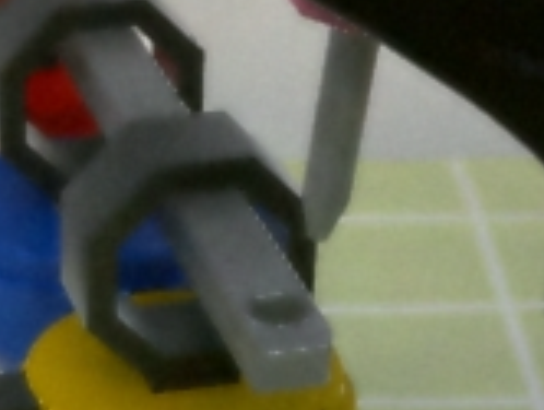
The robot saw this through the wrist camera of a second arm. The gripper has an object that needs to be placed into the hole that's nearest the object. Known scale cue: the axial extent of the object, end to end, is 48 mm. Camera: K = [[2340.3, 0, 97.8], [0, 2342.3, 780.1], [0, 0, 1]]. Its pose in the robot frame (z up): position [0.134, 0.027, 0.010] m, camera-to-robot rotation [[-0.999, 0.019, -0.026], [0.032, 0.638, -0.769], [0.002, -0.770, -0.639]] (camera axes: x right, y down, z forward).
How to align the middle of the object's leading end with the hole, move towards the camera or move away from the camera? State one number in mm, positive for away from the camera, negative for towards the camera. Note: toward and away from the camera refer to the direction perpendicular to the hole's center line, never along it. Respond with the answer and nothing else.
1.1
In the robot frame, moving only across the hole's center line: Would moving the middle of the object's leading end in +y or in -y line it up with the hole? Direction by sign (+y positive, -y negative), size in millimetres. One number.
-1.6
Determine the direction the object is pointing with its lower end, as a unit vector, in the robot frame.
[0.11, 0.01, -0.99]
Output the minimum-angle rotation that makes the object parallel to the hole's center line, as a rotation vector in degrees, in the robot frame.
[0, 6, 0]
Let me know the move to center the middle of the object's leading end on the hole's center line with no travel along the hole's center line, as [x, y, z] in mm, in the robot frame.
[3.7, -1.6, 0.0]
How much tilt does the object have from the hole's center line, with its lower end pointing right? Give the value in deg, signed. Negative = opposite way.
-6
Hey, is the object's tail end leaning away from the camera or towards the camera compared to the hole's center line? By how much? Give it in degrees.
1° away
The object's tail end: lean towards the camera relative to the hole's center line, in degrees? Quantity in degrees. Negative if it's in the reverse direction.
-1
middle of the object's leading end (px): (317, 239)
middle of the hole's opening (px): (278, 307)
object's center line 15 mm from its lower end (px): (341, 108)
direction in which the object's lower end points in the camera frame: [-0.11, 0.77, 0.63]
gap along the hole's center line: 9.1 mm
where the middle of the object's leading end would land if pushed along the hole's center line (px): (312, 314)
